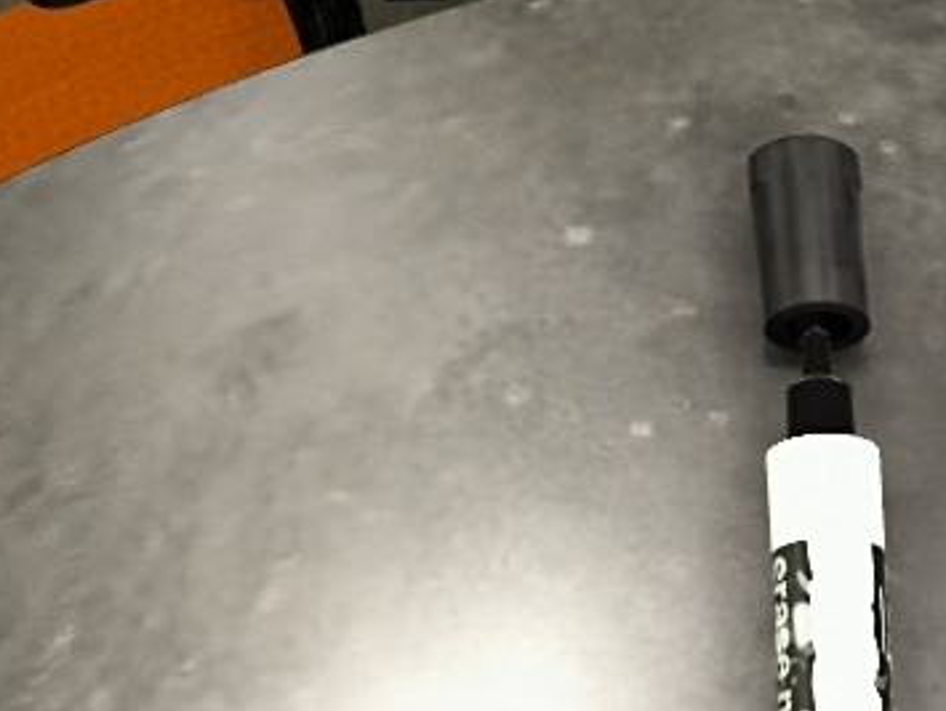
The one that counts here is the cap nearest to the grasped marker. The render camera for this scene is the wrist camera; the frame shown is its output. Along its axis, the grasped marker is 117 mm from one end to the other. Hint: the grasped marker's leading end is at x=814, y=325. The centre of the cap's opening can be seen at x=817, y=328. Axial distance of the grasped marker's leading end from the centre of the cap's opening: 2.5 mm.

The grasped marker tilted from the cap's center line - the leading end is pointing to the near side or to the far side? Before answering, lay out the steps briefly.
If it were straight, the grasped marker would be seen about 60° from end-on
It's seen about 62° from end-on
Its back end leans 62 - 60 = 2° to the far side, so its leading end points to the near side
Answer: near side

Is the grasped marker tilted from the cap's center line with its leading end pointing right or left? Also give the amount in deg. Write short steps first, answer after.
Leading end at x=814, y=325
50 mm back along its center line: x=832, y=653
If it were straight, that would be at x=837, y=649
The difference has a component of 4.9 px left
At about 7.36 px/mm, that's 4.9 / 7.36 = 0.7 mm
Its back end leans asin(0.7 / 50) = 1° that way, so its leading end points right
Answer: 1 degree right

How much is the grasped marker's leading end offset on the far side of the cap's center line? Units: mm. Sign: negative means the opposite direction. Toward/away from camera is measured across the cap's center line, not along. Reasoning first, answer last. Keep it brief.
Leading end at x=814, y=325, cap at x=817, y=328
Gap along the axis ≈ 2.5 mm
Pushed straight in, it lands at x=813, y=311
Its miss has a component of 17.1 px to the near side
Scale that way ≈ 3.28 px/mm
Offset = 17.1 / 3.28 = 5.2 mm
Answer: -5.2
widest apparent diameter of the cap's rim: 70 px
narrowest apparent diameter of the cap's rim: 34 px
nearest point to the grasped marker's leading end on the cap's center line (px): x=818, y=342
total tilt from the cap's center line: 2 degrees
